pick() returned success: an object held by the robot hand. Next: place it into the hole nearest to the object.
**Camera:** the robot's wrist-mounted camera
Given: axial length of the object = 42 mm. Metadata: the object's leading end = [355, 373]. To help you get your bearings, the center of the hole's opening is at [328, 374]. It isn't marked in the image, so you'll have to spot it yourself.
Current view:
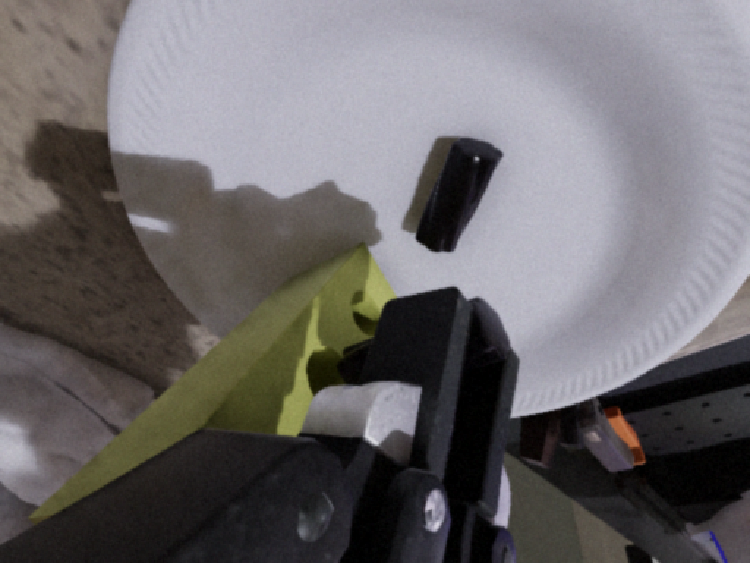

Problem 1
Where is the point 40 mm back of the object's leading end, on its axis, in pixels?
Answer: [486, 325]
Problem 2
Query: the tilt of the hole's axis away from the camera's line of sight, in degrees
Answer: 50 degrees
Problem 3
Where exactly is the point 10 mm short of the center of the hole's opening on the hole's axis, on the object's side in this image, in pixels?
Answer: [355, 366]
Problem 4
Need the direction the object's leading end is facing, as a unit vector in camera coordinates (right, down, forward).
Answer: [-0.79, 0.40, 0.48]
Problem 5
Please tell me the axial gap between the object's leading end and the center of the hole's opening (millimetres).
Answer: 10 mm
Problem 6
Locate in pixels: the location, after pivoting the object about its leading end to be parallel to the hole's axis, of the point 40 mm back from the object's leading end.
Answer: [490, 334]
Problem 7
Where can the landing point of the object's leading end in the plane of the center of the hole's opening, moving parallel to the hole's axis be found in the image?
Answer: [329, 381]
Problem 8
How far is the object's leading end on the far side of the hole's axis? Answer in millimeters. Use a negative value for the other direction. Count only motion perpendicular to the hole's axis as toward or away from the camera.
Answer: 0
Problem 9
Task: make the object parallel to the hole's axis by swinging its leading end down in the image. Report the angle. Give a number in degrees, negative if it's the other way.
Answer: -3
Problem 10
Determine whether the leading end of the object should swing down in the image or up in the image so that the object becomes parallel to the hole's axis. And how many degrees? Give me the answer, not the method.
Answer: Up, 3 degrees
